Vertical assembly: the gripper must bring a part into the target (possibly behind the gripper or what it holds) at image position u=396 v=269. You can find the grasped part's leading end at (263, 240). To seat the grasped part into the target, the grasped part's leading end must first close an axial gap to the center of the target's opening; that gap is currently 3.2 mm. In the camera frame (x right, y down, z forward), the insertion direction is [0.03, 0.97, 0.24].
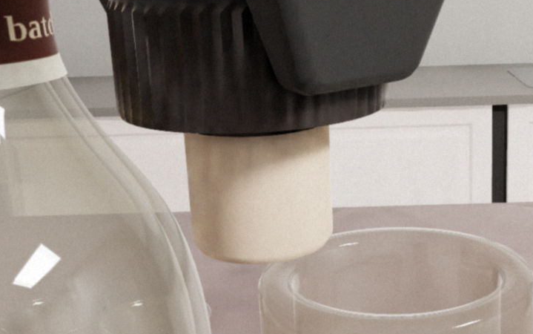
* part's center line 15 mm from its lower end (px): (255, 107)
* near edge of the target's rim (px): (407, 313)
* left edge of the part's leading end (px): (193, 243)
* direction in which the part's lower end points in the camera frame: [0.02, 0.97, 0.26]

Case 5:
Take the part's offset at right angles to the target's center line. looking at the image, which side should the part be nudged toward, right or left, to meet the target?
right

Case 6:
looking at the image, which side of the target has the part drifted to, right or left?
left

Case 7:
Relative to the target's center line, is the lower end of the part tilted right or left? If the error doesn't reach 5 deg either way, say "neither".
neither

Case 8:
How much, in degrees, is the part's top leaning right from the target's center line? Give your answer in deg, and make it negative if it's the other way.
0

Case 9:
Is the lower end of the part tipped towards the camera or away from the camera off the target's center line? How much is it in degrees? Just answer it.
1 deg away

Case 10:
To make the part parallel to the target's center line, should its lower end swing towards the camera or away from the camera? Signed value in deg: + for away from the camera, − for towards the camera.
-1

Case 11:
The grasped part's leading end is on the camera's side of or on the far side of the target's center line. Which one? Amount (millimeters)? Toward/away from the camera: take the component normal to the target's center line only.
2.7 mm to the far side

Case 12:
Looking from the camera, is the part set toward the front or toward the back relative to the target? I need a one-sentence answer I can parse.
It is set toward the back.
